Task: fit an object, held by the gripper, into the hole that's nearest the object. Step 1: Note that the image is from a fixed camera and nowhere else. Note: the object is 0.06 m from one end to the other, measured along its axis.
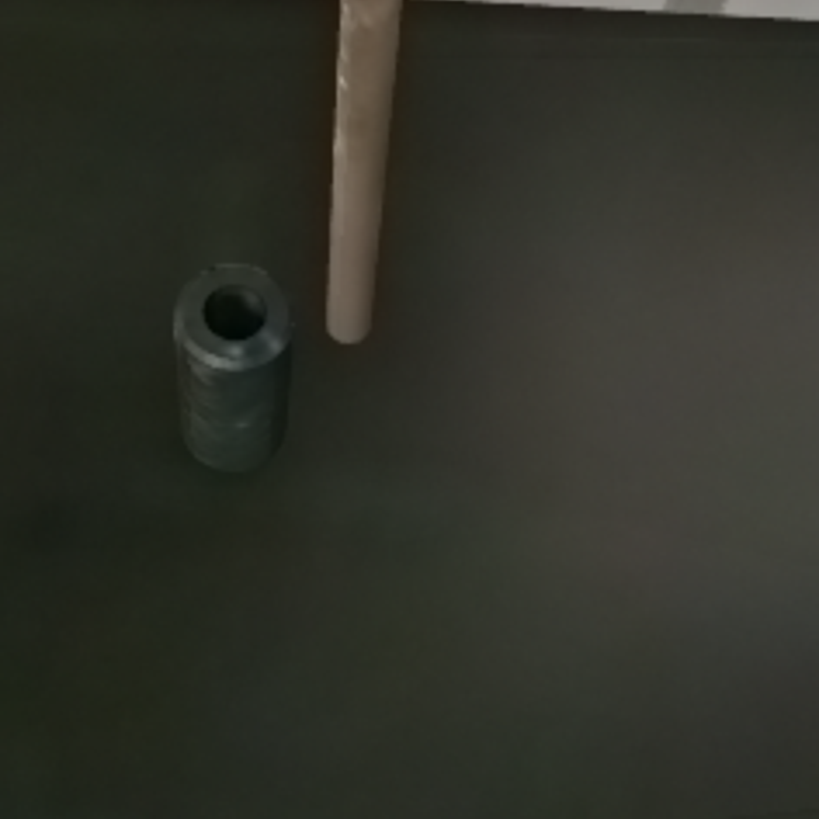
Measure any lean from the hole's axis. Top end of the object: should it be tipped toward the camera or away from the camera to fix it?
away
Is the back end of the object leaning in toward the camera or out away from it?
toward
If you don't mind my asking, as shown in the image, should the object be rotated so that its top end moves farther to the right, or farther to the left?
Its top end should move 2.0° farther to the right.
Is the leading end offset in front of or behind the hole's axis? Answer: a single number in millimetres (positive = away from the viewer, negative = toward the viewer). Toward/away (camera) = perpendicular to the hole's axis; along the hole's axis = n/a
-0.4
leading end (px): [348, 325]
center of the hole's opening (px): [234, 312]
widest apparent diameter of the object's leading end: 44 px
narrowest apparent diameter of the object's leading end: 39 px
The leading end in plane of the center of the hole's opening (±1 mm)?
yes
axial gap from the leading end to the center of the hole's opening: 0.3 mm
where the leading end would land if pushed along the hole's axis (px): [348, 328]
